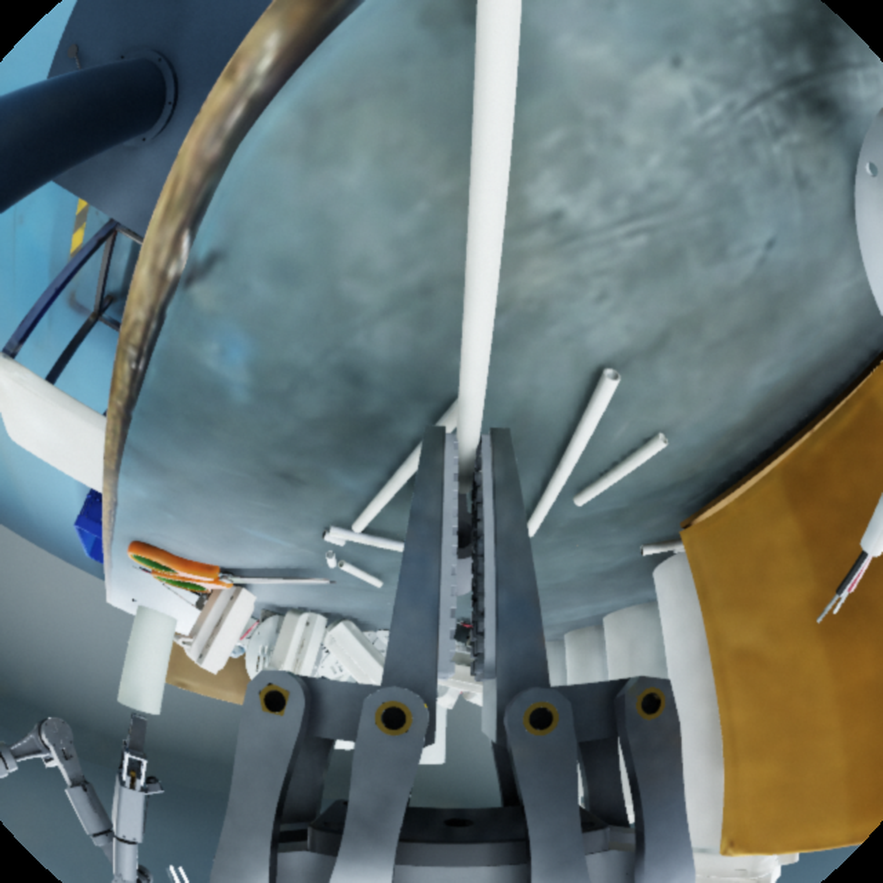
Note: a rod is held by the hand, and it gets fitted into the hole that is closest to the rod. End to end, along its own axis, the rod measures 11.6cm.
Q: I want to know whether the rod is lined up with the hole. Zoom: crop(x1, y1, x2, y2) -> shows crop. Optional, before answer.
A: crop(360, 410, 550, 600)
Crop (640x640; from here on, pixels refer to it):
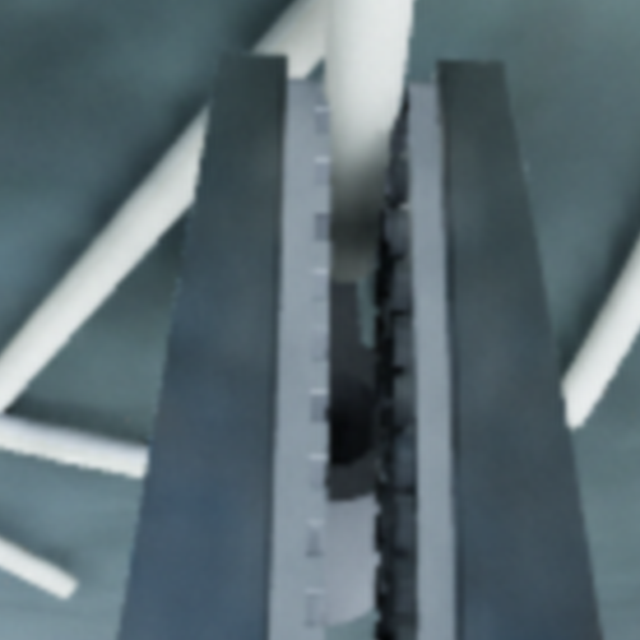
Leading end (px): (346, 255)
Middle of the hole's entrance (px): (333, 418)
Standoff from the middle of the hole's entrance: 23.8 mm
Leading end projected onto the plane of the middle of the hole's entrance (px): (337, 385)
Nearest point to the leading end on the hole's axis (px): (341, 292)
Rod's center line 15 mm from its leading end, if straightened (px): (352, 144)

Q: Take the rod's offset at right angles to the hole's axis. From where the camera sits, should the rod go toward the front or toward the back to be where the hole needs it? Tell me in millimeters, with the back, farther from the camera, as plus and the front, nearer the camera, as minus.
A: -3.6 mm

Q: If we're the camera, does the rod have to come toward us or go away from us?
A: toward us

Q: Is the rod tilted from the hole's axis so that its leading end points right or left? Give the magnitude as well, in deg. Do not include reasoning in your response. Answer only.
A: 1 deg left

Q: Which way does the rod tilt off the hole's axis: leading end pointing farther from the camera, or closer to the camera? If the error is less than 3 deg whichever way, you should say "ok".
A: ok
